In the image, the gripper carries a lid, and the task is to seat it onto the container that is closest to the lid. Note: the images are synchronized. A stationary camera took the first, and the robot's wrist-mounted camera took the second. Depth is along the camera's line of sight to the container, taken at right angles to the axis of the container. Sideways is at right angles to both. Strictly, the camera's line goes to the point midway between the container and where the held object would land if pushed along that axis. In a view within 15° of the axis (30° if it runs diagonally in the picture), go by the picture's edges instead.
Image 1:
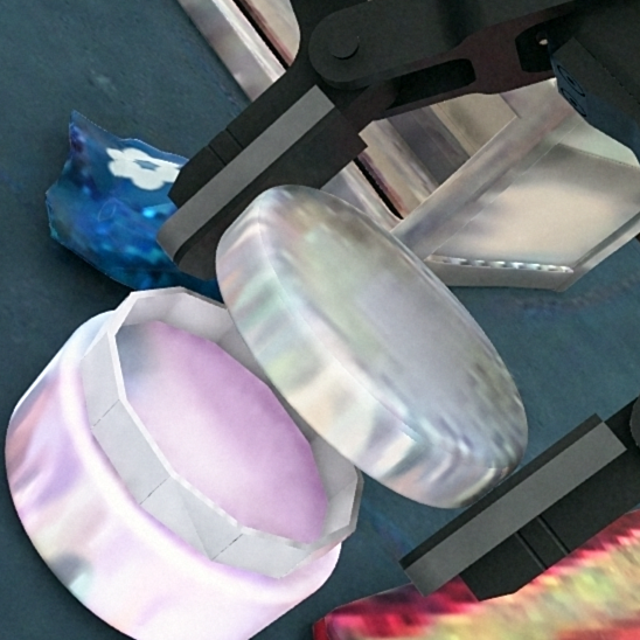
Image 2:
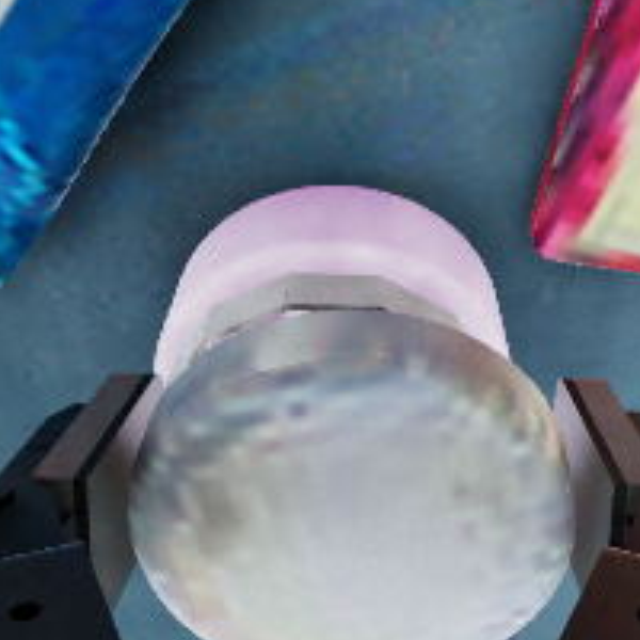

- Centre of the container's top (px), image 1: (241, 409)
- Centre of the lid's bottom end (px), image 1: (355, 355)
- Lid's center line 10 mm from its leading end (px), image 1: (398, 316)
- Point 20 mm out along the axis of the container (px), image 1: (319, 335)
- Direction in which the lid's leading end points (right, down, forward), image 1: [-0.61, 0.64, 0.46]
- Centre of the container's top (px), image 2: (329, 436)
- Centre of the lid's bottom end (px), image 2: (355, 484)
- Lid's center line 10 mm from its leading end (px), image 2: (353, 539)
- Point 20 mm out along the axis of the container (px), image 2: (323, 534)
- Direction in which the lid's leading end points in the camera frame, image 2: [-0.02, -0.50, 0.87]
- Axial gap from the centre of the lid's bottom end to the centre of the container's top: 18.6 mm
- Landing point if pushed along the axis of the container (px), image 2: (357, 395)
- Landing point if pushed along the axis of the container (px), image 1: (283, 421)
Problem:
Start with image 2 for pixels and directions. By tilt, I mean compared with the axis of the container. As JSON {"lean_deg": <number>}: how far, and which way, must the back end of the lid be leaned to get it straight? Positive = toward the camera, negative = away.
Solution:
{"lean_deg": -3}
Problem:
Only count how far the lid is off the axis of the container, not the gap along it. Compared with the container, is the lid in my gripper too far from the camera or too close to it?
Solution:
It's too close to the camera.
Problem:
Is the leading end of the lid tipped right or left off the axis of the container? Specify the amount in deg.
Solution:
0°
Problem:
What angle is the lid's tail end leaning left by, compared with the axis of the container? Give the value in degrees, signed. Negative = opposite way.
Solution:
0
